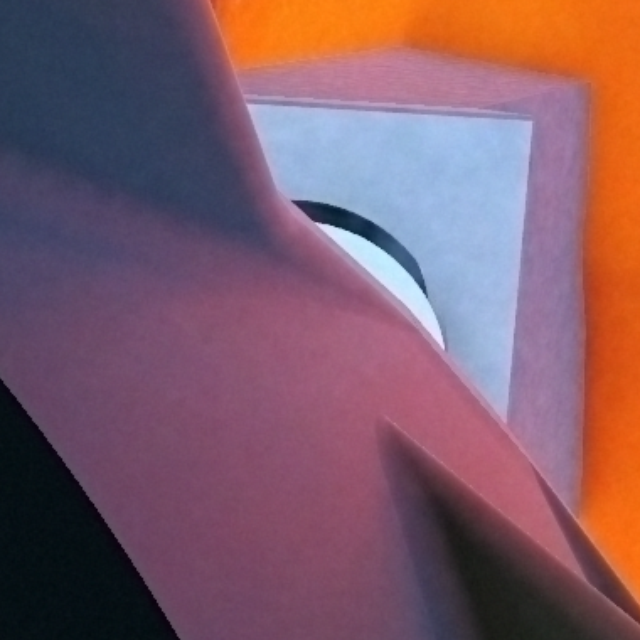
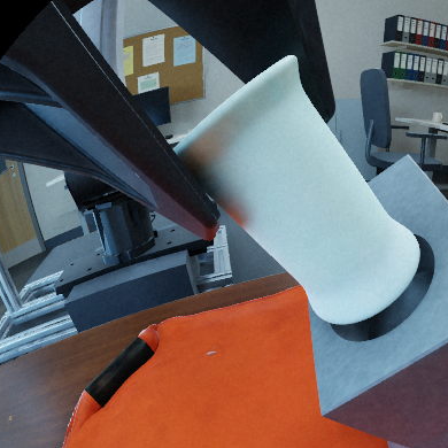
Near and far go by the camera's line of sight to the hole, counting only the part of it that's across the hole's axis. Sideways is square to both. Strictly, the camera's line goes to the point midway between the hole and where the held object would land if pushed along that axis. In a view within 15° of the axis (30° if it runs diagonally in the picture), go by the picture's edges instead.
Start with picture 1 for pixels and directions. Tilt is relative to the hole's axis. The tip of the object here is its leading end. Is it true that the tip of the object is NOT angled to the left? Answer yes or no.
yes
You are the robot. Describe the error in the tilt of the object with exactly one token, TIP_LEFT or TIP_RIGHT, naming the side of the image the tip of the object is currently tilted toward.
TIP_RIGHT
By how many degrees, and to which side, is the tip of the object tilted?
7° to the right
